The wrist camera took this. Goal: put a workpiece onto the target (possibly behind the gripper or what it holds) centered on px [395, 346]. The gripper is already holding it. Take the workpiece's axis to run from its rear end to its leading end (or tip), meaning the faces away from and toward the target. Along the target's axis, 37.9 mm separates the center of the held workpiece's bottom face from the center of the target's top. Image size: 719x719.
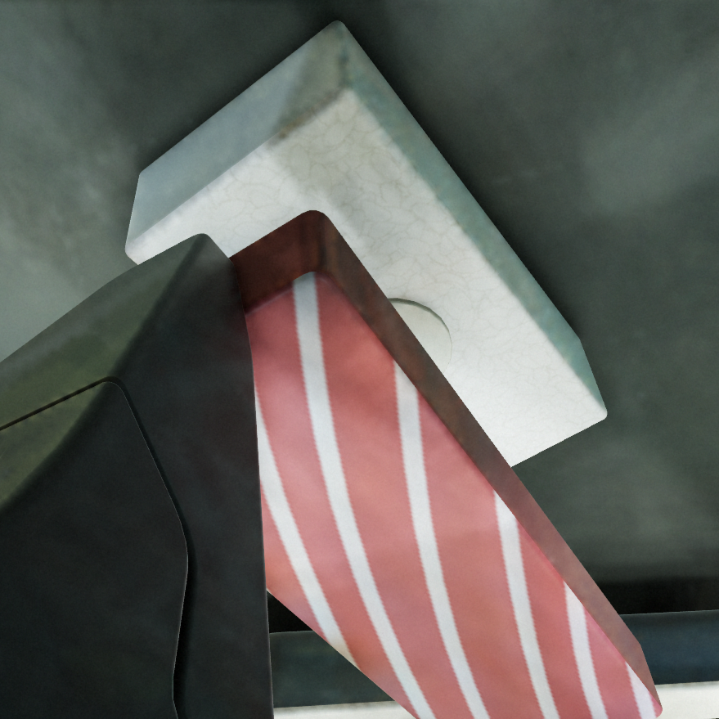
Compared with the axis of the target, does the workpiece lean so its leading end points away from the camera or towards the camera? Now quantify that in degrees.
5 degrees away
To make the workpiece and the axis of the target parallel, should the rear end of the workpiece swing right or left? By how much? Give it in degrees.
0 degrees
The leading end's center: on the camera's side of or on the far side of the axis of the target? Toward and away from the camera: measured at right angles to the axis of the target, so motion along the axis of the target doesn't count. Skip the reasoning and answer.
camera's side
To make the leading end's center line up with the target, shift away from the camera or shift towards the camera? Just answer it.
away
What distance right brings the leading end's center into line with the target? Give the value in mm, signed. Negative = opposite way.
1
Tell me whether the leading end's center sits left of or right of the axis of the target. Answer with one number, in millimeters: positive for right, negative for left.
-1
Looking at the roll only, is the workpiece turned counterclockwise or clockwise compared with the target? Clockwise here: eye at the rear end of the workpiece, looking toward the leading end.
clockwise
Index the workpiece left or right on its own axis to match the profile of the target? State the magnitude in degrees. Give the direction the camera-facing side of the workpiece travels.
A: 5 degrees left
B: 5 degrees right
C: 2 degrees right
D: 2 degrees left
A
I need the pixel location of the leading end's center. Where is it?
(417, 523)
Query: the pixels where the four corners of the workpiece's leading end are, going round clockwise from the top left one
(83, 342), (318, 199), (643, 645), (474, 712)
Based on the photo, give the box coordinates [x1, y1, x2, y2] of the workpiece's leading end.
[83, 199, 643, 712]
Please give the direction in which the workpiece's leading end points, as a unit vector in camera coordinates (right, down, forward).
[-0.09, -0.65, 0.76]
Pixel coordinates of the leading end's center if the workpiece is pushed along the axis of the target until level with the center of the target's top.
(385, 309)
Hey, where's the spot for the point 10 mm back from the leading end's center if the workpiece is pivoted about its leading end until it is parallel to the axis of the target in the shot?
(428, 601)
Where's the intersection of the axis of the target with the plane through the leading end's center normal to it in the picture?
(428, 559)
